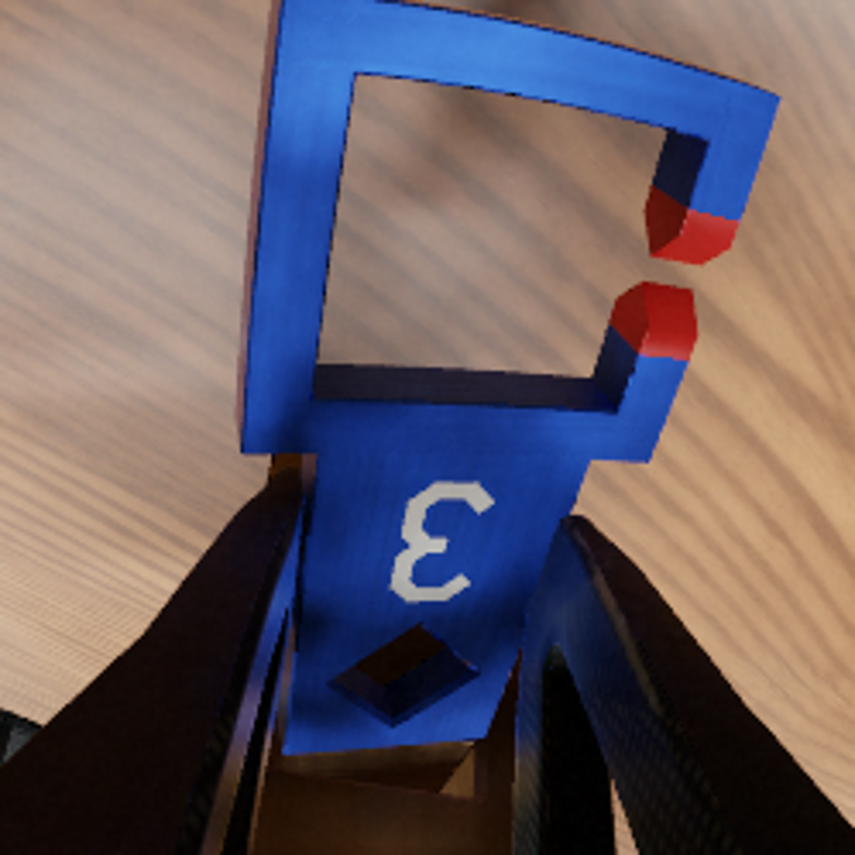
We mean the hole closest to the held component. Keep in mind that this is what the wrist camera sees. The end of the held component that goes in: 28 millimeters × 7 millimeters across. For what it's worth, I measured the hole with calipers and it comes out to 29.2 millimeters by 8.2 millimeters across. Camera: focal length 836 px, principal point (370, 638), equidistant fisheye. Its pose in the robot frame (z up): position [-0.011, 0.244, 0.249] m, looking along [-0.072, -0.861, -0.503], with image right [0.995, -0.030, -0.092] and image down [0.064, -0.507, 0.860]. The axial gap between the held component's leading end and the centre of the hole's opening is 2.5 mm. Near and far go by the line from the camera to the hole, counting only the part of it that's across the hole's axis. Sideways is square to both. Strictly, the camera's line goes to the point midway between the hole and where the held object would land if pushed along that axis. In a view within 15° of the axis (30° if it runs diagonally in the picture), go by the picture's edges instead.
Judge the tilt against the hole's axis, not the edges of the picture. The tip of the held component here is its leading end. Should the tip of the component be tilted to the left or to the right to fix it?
The tip should be tilted to the left.
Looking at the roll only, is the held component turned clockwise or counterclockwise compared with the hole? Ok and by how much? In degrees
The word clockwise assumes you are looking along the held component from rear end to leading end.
15° counterclockwise
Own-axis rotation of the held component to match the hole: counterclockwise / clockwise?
clockwise
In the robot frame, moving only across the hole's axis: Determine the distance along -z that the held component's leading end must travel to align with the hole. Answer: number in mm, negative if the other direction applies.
-3.3
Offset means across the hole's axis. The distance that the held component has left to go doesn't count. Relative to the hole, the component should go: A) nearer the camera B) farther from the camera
A
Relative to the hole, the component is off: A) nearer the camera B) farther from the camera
B
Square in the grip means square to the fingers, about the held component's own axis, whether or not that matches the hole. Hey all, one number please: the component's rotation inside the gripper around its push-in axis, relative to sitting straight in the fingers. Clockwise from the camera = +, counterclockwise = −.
-15°
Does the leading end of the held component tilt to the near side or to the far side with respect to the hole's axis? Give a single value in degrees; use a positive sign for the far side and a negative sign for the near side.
-13
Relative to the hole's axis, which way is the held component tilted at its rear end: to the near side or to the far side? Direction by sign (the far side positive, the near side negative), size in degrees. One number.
13
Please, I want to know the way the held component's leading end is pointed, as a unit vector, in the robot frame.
[-0.15, -0.96, 0.25]
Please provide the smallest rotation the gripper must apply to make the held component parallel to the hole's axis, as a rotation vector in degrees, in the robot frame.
[14, -3, -2]
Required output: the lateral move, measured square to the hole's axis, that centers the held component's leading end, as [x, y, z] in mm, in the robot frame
[-0.8, 0.2, 3.3]
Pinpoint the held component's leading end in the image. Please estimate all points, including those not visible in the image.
(382, 727)
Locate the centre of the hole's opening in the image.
(370, 755)
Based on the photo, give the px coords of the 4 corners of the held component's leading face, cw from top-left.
(275, 714), (471, 700), (485, 739), (283, 756)
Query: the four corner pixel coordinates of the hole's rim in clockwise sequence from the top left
(269, 711), (475, 742), (472, 797), (260, 766)
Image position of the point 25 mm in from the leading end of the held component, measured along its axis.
(415, 592)
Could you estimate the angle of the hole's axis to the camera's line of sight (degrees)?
23
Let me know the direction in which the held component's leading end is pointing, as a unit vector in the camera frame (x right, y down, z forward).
[-0.14, 0.69, 0.71]
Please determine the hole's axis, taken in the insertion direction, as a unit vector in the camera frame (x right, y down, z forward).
[-0.16, 0.48, 0.86]
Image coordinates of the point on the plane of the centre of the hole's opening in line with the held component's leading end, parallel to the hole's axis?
(378, 734)
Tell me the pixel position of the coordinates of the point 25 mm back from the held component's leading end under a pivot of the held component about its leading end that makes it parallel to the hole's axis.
(422, 637)
